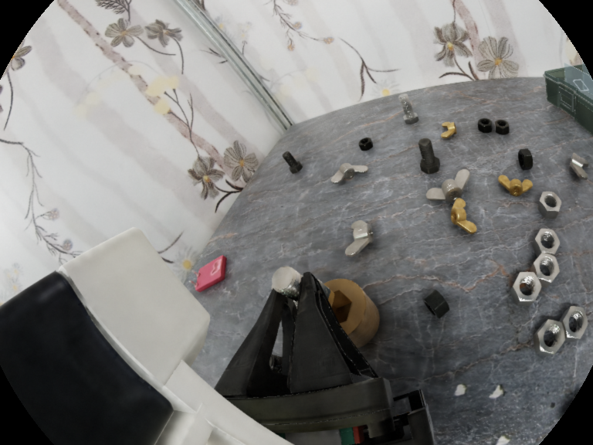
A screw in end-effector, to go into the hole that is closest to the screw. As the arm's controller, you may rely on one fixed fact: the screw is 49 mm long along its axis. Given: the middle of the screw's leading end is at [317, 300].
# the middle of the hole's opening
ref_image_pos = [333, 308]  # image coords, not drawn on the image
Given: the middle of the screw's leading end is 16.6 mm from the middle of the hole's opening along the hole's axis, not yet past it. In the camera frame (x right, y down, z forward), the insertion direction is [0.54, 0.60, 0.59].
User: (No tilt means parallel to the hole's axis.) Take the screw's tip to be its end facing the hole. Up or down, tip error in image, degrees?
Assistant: Up 2°

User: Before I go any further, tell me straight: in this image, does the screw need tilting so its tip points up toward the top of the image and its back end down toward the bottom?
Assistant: No

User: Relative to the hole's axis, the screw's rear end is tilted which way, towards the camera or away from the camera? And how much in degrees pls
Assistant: Towards, 8 degrees

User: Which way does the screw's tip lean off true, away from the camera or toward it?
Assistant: Away

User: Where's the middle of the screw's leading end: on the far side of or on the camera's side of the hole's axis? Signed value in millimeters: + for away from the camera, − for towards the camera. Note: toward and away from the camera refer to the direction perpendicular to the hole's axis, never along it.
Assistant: 4

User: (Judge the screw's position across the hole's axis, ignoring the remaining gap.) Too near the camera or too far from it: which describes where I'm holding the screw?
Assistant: Too far from it.
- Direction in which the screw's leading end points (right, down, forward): [0.48, 0.53, 0.70]
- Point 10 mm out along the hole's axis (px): [328, 304]
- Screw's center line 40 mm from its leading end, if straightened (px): [286, 277]
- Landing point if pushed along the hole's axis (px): [327, 308]
